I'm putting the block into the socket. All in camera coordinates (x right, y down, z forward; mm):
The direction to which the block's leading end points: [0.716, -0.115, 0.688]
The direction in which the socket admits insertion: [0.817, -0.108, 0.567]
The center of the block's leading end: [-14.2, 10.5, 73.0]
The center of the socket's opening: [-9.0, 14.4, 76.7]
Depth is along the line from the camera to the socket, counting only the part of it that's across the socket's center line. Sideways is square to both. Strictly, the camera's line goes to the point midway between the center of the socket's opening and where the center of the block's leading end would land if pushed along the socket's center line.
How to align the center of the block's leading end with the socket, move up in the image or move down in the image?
Down
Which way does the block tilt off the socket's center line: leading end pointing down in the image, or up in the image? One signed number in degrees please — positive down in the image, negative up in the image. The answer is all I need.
-2
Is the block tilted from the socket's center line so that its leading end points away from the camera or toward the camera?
Away
